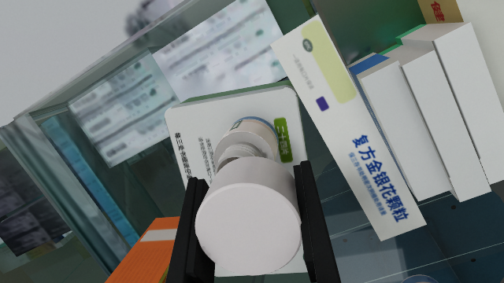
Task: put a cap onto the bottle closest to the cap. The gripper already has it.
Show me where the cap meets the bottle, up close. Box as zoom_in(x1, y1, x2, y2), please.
zoom_in(210, 80, 370, 240)
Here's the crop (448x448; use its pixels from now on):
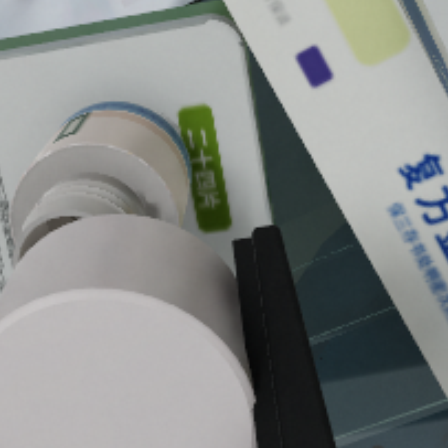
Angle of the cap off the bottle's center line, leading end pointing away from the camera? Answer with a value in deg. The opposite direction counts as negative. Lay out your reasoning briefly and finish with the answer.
If it were straight, the cap would be seen about 31° from end-on
It's seen about 30° from end-on
Its back end leans 31 - 30 = 1° closer to the camera, so its leading end points farther from the camera
Answer: 1
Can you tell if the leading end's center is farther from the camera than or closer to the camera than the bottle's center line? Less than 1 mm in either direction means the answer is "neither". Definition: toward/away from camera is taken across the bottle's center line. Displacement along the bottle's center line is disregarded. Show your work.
Leading end at [124, 330], bottle at [72, 268]
Gap along the axis ≈ 40.9 mm
Pushed straight on, it lands at [153, 231]
Its miss has a component of 63.8 px closer to the camera
Scale that way ≈ 4.38 px/mm
Offset = 63.8 / 4.38 = 14.6 mm
Answer: closer
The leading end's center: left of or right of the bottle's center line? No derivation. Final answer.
right
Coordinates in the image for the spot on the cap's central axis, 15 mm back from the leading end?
[114, 381]
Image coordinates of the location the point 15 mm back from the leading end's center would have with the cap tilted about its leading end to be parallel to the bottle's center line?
[109, 381]
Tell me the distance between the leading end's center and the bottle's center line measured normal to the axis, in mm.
19.4
